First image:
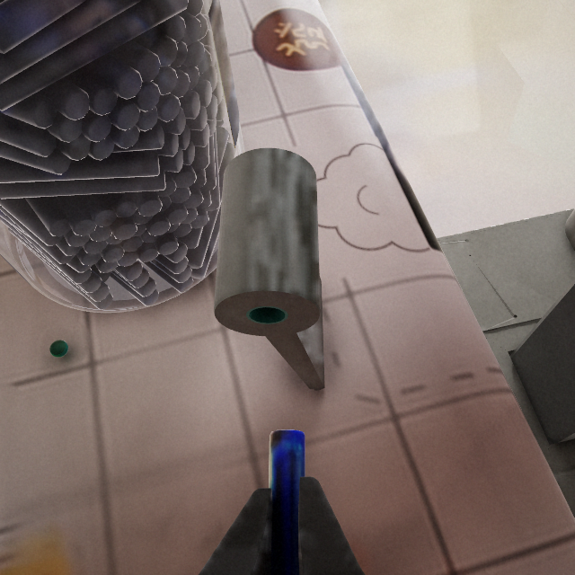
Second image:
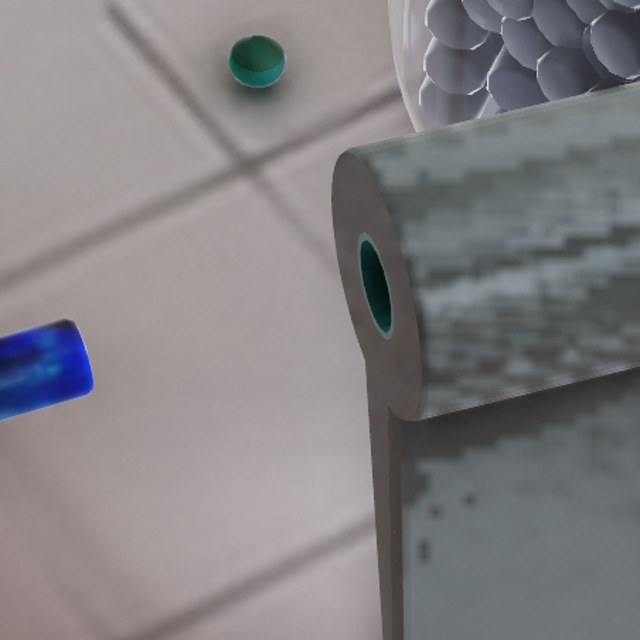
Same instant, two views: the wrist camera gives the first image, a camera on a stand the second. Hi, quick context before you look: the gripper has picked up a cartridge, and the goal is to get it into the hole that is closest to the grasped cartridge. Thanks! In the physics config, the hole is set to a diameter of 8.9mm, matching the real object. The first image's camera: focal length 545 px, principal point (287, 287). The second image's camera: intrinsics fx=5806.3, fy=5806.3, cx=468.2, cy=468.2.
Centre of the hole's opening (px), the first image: (267, 315)
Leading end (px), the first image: (287, 431)
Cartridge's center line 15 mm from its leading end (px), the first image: (287, 508)
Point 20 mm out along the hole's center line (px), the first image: (265, 393)
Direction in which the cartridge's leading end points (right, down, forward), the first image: [0.01, -0.92, 0.38]
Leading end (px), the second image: (84, 353)
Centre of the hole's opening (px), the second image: (375, 286)
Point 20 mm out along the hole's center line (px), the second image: (174, 333)
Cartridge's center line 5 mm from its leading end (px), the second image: (32, 369)
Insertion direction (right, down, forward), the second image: [0.94, -0.23, 0.25]
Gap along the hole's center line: 30.5 mm
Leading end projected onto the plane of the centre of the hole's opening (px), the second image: (397, 279)
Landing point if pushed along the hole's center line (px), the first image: (287, 302)

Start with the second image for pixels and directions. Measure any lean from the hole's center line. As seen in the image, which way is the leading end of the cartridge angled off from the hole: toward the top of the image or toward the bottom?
top

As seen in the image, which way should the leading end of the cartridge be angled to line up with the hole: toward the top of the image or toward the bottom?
bottom

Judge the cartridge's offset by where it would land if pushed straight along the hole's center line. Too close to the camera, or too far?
Too close.

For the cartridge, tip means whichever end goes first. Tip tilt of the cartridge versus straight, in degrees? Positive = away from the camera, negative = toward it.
-5°

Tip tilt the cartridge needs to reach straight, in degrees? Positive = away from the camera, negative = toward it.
+5°

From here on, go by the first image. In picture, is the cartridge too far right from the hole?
Yes

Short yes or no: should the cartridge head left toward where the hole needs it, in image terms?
Yes
